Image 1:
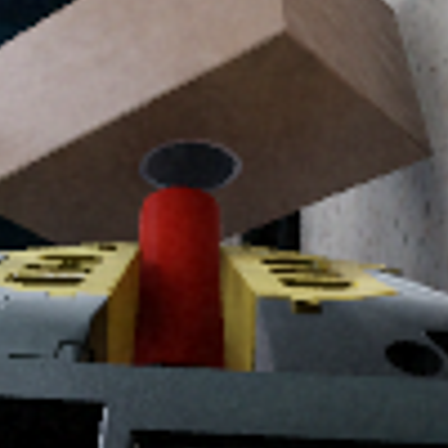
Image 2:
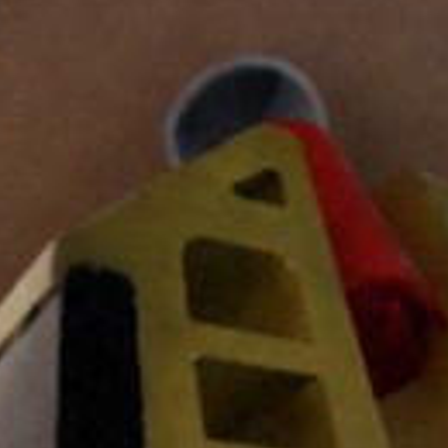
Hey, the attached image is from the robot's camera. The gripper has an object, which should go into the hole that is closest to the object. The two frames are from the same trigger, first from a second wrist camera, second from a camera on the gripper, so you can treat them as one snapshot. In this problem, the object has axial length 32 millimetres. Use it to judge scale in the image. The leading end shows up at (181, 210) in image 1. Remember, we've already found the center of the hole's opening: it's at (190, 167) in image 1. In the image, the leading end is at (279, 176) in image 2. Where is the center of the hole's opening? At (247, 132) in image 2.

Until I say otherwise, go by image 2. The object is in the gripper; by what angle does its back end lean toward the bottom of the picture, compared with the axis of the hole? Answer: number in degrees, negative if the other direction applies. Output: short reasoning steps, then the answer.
Leading end at (279, 176)
30 mm back along its center line: (356, 331)
If it were straight, that would be at (361, 305)
The difference has a component of 26.3 px toward the bottom of the picture
At about 9.21 px/mm, that's 26.3 / 9.21 = 2.9 mm
Its back end leans asin(2.9 / 30) = 6° that way, so its leading end points toward the top of the picture
Final answer: 6
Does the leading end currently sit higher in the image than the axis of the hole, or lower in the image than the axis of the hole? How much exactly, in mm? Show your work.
Leading end at (279, 176), hole at (247, 132)
Gap along the axis ≈ 10.1 mm
Pushed straight in, it lands at (258, 144)
Its miss has a component of 13.0 px toward the bottom of the picture
Scale that way ≈ 7.28 px/mm
Offset = 13.0 / 7.28 = 1.8 mm
Final answer: Lower, 1.8 mm
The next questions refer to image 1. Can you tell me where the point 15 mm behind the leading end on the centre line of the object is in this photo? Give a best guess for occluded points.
(179, 284)
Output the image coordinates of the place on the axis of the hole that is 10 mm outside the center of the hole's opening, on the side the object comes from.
(191, 213)
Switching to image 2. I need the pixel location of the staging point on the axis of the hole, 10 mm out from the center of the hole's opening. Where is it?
(267, 164)
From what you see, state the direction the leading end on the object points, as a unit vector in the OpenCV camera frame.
[-0.30, -0.38, 0.88]
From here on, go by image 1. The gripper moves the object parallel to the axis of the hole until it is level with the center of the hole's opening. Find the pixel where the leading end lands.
(180, 164)
